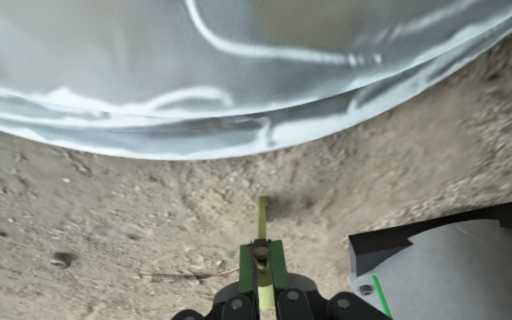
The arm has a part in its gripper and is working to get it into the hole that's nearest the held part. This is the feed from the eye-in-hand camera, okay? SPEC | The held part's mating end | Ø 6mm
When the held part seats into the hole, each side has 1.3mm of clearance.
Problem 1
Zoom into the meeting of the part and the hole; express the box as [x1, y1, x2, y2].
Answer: [220, 200, 320, 300]
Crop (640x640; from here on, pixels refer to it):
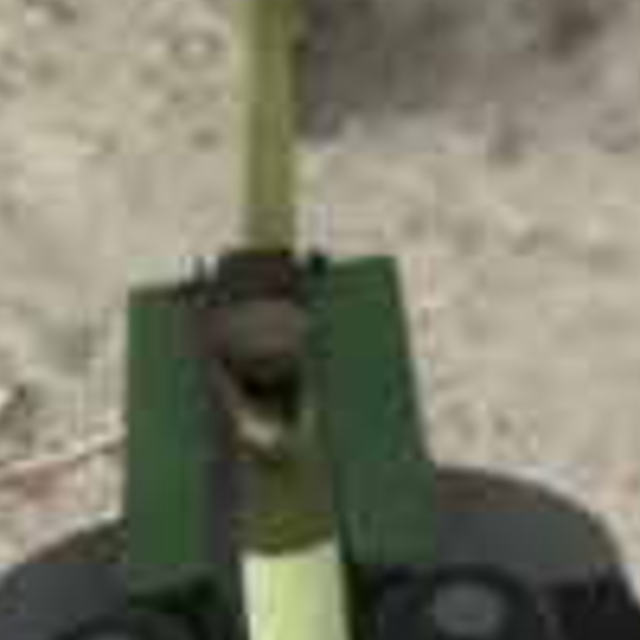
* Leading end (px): (268, 414)
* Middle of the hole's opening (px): (269, 428)
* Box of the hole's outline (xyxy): [224, 386, 313, 472]
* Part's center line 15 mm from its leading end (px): (264, 348)
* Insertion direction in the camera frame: [0.04, 0.73, 0.68]
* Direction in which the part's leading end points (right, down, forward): [0.05, 0.67, 0.74]
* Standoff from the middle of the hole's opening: 2 mm
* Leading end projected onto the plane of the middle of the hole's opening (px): (269, 424)
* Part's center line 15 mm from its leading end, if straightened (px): (264, 335)
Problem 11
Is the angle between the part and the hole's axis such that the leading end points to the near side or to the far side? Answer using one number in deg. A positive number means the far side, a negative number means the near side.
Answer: 5
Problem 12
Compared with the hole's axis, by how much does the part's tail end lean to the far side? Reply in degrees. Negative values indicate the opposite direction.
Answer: -5
